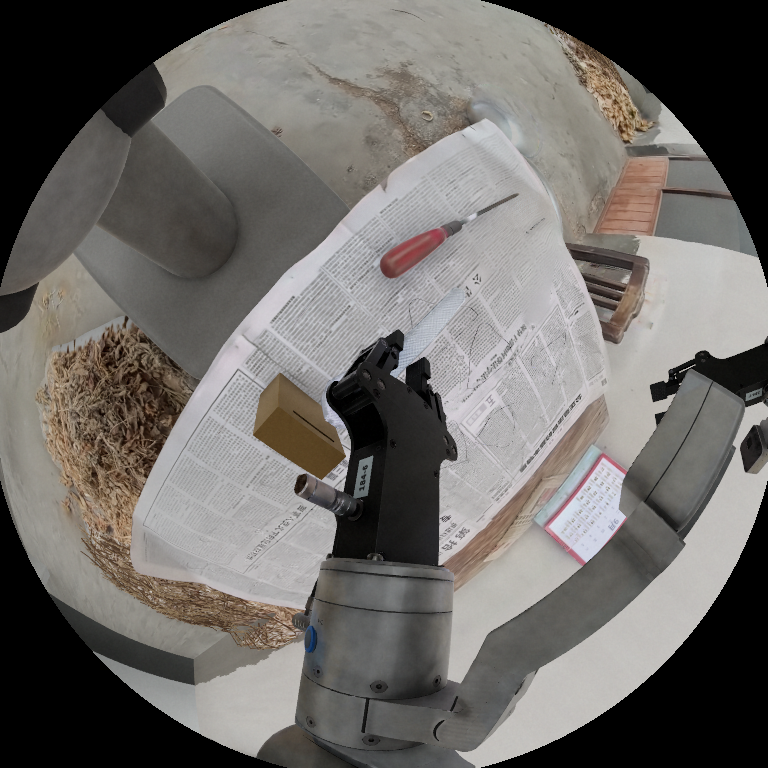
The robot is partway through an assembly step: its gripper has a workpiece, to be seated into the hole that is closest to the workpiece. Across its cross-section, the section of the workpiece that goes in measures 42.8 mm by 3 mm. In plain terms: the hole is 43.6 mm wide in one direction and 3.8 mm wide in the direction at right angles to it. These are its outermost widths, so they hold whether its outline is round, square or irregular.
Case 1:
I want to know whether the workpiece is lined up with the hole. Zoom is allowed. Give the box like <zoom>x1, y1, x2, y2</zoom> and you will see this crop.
<zoom>230, 240, 500, 510</zoom>
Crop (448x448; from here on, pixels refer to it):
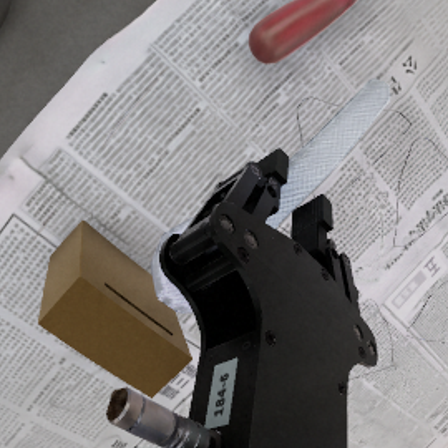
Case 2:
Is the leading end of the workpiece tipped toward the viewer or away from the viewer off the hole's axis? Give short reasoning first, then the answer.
If it were straight, the workpiece would be seen about 75° from end-on
It's seen about 69° from end-on
Its rear end leans 75 - 69 = 6° toward the viewer, so its leading end points away from the viewer
=> away
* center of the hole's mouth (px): [139, 310]
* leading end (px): [167, 305]
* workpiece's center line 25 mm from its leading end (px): [203, 269]
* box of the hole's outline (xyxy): [104, 281, 173, 337]
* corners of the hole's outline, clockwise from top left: [104, 281], [172, 332], [173, 337], [104, 285]
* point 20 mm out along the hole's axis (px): [169, 281]
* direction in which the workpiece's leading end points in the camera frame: [-0.71, 0.70, 0.12]
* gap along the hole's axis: 9.3 mm
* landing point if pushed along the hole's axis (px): [154, 318]
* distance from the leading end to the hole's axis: 10.3 mm
